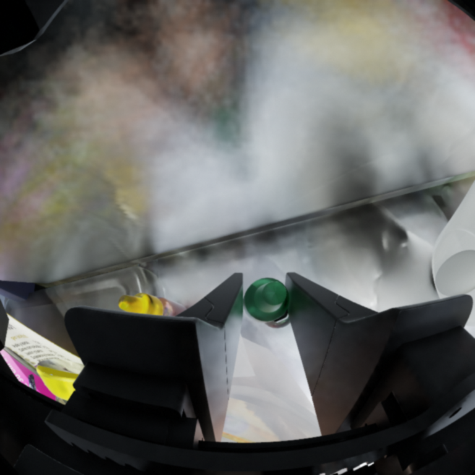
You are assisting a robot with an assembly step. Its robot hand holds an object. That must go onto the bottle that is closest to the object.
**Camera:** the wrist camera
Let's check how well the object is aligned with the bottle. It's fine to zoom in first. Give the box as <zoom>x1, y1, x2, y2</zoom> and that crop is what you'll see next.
<zoom>210, 230, 310, 330</zoom>
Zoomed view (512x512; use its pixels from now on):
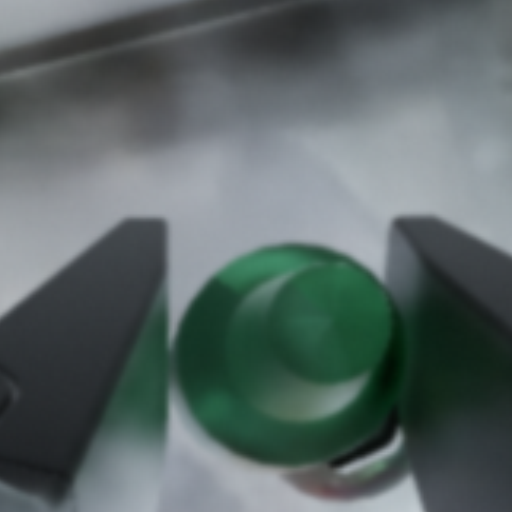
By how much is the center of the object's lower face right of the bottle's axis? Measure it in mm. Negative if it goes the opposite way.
-4.6
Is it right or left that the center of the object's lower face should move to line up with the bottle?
Right
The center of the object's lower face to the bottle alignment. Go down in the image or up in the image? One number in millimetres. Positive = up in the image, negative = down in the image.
-1.2
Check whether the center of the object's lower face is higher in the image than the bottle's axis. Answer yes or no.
Yes
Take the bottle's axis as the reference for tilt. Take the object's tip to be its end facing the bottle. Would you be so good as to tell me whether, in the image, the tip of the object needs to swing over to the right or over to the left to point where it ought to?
It needs to swing 13.5° over to the right.
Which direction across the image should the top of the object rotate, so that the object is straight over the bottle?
Left
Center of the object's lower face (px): (274, 369)
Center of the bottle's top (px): (334, 392)
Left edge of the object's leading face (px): (165, 371)
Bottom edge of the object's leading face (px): (276, 476)
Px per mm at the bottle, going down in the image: 9.4
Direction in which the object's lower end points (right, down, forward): [0.02, 0.40, 0.92]
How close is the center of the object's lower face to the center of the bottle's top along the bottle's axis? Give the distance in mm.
Unclear from nearly end-on: probably 8 to 21 mm. A look from the side would help.
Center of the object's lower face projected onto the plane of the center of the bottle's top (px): (290, 383)
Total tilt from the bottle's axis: 13.5°
